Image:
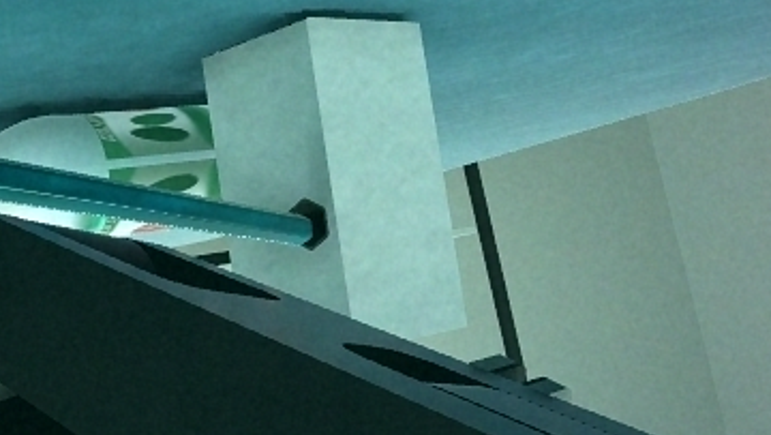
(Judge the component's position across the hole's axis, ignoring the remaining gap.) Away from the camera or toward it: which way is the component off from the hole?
toward

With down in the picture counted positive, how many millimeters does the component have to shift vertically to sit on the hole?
-1 mm

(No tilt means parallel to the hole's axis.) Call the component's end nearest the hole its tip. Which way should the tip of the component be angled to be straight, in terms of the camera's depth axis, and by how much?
Toward the camera, 12°

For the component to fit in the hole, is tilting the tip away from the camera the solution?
No

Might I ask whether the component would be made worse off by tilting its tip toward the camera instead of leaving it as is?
No

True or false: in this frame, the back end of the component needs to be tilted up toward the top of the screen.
False

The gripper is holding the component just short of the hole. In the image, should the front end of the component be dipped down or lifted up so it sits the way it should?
up
